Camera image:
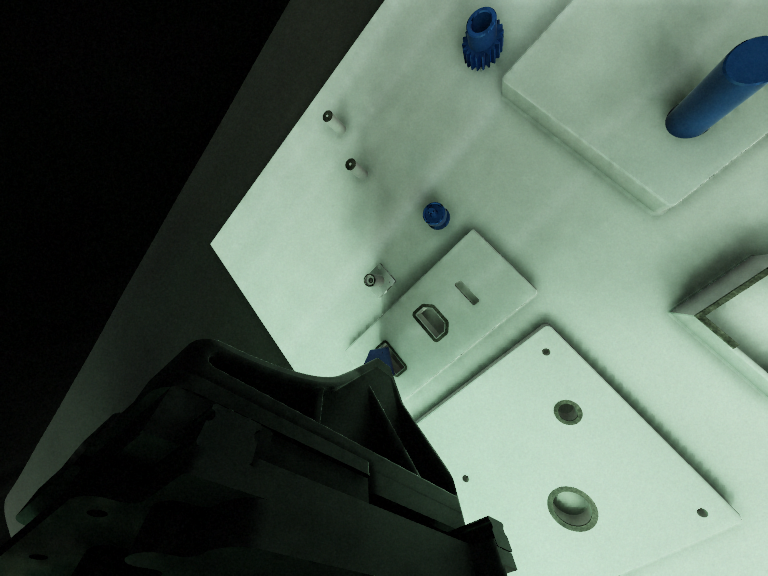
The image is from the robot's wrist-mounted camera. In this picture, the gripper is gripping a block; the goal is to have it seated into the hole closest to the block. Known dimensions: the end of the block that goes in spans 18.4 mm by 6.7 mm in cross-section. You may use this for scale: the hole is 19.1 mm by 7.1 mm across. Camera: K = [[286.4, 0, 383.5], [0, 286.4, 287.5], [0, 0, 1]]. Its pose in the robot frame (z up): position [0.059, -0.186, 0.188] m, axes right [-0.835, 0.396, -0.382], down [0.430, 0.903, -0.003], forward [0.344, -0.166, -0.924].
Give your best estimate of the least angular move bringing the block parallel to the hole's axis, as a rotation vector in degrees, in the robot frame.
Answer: [3, 1, 0]
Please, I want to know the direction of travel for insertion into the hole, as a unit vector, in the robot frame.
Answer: [0.00, 0.00, -1.00]
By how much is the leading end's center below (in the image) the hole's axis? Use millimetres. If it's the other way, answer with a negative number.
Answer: 1.6
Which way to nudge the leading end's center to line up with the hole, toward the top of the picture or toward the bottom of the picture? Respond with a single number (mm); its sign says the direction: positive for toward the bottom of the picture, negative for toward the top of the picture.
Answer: -1.6
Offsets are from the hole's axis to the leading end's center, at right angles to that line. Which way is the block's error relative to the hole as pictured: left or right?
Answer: Left
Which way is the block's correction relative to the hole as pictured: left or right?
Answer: Right
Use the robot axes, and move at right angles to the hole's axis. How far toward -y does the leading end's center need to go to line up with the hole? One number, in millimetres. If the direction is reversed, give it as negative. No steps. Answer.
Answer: 0.6
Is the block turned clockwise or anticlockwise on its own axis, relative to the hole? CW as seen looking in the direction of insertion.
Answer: Clockwise
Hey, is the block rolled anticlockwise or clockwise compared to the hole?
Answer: Clockwise
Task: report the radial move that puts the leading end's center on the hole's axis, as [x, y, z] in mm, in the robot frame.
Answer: [-2.6, -0.6, 0.0]
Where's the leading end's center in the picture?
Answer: (386,361)
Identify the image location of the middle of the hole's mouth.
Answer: (390,358)
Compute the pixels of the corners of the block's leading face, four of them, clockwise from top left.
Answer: (379,347), (388,346), (394,374), (385,375)
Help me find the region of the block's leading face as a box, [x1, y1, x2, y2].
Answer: [379, 346, 394, 375]
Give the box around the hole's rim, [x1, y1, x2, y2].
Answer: [377, 343, 403, 373]
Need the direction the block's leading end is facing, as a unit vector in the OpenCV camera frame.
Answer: [0.34, -0.04, 0.94]
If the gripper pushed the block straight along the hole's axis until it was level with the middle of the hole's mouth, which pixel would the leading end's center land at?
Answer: (387,360)
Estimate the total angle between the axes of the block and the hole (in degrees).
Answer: 3.3°
